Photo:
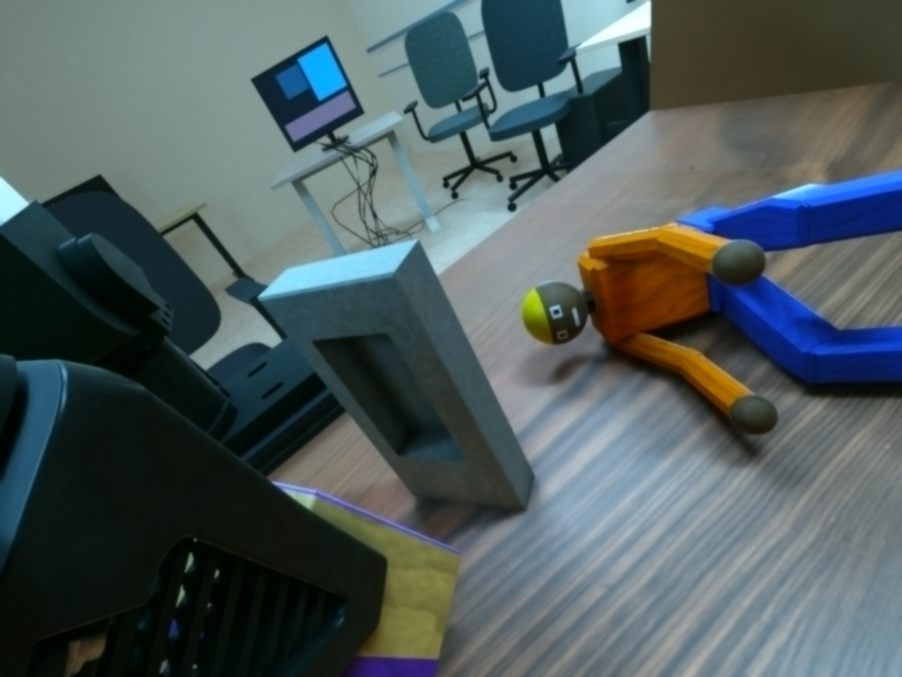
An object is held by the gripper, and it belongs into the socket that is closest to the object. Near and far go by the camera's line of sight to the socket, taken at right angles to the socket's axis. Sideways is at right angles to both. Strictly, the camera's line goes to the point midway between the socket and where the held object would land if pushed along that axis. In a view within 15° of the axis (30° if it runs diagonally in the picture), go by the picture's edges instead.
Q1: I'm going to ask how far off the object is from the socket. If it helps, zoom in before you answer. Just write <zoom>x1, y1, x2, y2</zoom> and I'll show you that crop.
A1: <zoom>100, 157, 620, 677</zoom>
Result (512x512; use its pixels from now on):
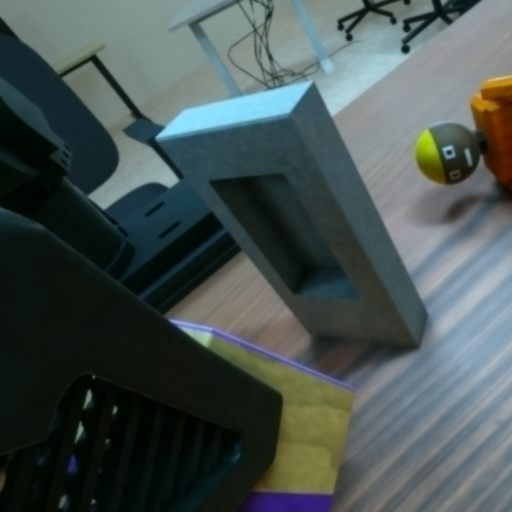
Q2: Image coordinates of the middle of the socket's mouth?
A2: (289, 243)
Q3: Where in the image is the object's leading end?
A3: (254, 354)
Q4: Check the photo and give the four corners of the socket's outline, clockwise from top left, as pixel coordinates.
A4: (207, 180), (283, 172), (361, 299), (293, 294)
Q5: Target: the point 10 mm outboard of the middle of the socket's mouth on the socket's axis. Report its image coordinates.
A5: (276, 266)
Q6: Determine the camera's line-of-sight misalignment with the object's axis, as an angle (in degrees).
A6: 86
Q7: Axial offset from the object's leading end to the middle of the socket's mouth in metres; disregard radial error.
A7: 0.0434 m
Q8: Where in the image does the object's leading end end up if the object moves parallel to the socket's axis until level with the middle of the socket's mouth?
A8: (316, 233)
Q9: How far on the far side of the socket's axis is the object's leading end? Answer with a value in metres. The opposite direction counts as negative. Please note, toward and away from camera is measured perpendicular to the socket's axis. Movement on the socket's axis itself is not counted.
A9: -0.0142
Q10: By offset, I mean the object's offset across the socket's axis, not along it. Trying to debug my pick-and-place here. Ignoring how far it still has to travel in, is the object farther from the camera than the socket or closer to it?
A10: Closer
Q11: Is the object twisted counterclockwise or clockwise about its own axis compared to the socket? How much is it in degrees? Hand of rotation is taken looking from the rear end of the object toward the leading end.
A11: 0°
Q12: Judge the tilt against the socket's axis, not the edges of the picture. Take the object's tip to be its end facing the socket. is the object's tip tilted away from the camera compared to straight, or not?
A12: no
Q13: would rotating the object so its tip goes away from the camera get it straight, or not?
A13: yes
